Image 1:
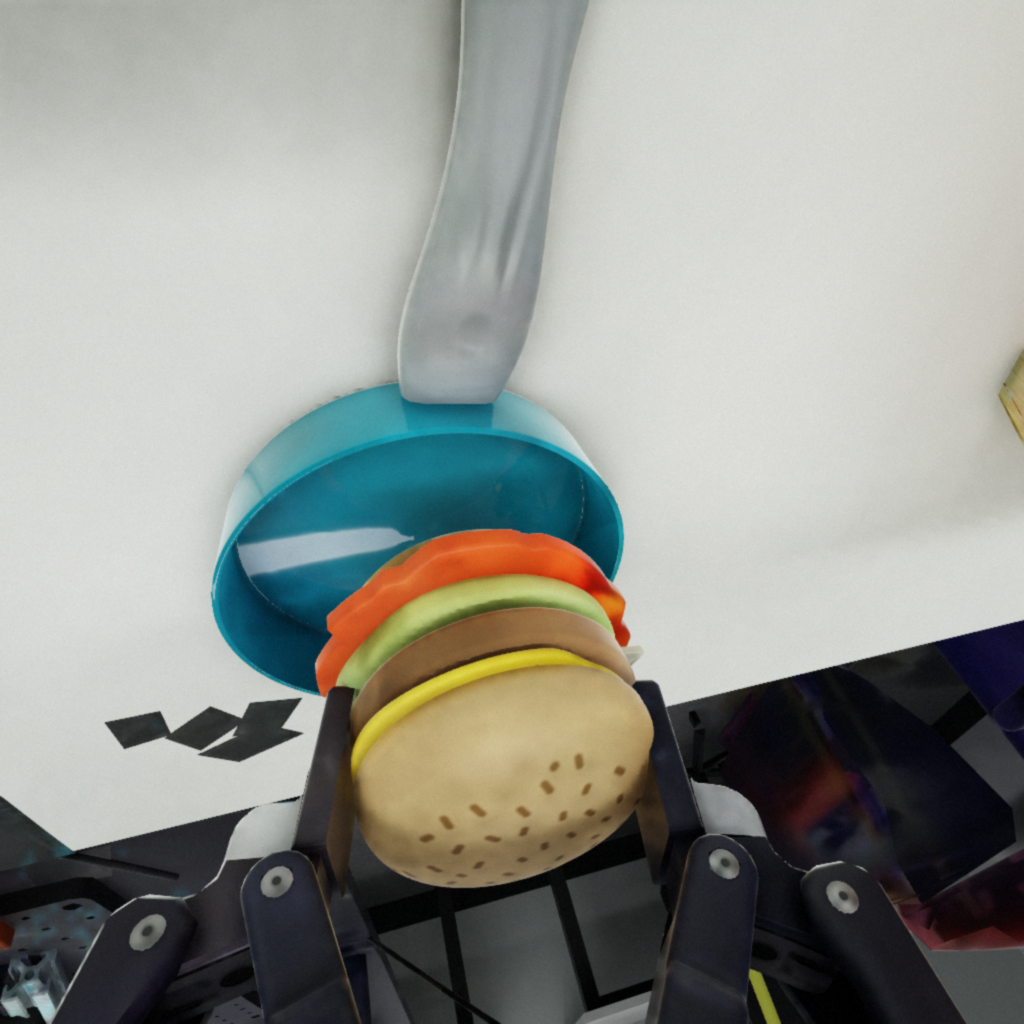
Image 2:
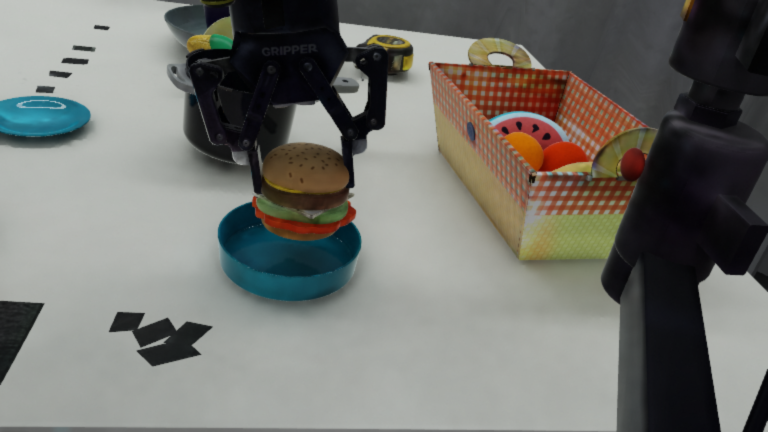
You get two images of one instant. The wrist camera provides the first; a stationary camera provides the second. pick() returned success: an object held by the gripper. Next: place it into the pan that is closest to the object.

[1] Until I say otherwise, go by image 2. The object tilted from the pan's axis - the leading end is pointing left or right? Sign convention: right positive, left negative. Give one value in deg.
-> 0

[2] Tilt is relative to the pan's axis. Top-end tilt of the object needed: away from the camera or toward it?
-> The top end needs tilting 5° toward the camera.

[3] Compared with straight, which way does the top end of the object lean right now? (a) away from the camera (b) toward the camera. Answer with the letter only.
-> a

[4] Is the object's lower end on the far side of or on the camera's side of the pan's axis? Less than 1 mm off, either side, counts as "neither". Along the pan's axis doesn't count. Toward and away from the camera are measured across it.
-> far side
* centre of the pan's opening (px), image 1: (433, 591)
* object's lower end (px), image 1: (461, 607)
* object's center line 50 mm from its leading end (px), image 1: (508, 779)
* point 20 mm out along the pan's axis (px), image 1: (446, 651)
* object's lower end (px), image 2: (299, 224)
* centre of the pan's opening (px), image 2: (291, 234)
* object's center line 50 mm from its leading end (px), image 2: (305, 166)
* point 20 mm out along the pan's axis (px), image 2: (293, 213)
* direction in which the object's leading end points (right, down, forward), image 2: [-0.15, 0.89, 0.43]
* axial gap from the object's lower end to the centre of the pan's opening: 8.8 mm
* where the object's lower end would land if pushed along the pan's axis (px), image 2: (298, 233)
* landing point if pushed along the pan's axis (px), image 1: (454, 583)
